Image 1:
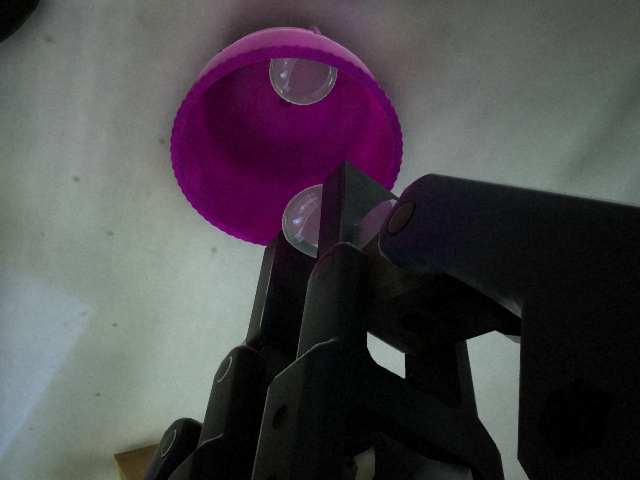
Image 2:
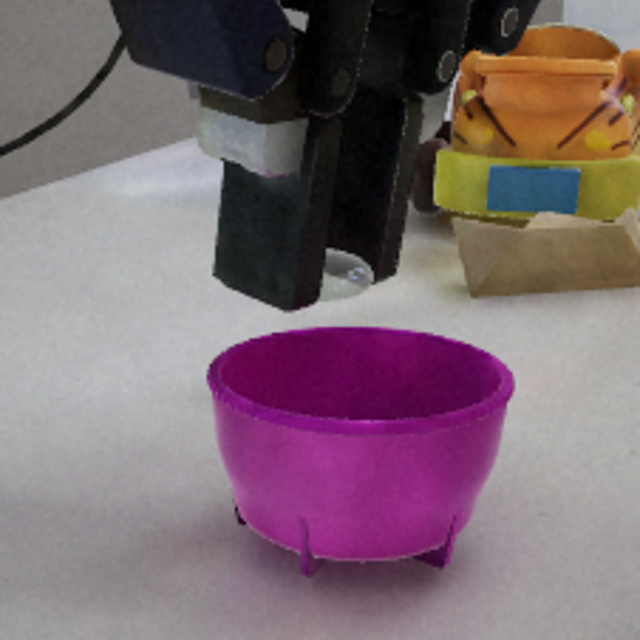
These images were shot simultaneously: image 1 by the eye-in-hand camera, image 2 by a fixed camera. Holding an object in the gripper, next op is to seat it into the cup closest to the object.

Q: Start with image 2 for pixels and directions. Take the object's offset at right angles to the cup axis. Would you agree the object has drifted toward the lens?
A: No
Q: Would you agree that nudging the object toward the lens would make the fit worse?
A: No
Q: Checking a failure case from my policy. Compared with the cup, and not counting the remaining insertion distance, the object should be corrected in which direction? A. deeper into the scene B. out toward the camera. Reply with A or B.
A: B
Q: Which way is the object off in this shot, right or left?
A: It's off to the left.
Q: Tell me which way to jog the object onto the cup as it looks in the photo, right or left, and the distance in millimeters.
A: Right, 8 millimeters
